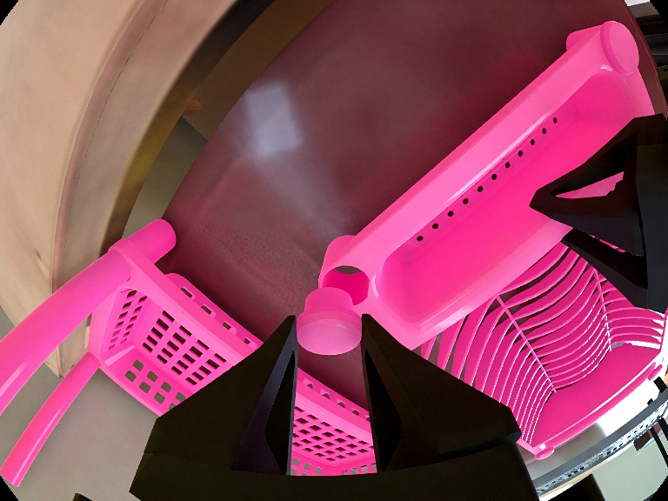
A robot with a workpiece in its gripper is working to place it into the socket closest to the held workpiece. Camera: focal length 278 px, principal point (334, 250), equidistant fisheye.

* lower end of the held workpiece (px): (328, 303)
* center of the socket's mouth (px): (346, 286)
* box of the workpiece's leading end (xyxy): [305, 287, 352, 318]
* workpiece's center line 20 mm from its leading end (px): (329, 338)
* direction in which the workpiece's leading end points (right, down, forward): [-0.02, -0.61, 0.79]
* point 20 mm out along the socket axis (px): (343, 312)
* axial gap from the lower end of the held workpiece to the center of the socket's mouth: 9.0 mm
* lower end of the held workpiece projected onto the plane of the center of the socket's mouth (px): (330, 292)
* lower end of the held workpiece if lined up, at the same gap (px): (345, 297)
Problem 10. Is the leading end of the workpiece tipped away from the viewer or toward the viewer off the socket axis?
toward
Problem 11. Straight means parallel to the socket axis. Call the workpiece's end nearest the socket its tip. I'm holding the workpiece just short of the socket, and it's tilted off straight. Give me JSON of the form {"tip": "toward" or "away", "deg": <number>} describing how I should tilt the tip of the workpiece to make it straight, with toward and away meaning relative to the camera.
{"tip": "away", "deg": 10}
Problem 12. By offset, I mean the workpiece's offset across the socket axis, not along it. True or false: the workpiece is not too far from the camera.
False
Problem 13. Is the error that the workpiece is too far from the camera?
Yes
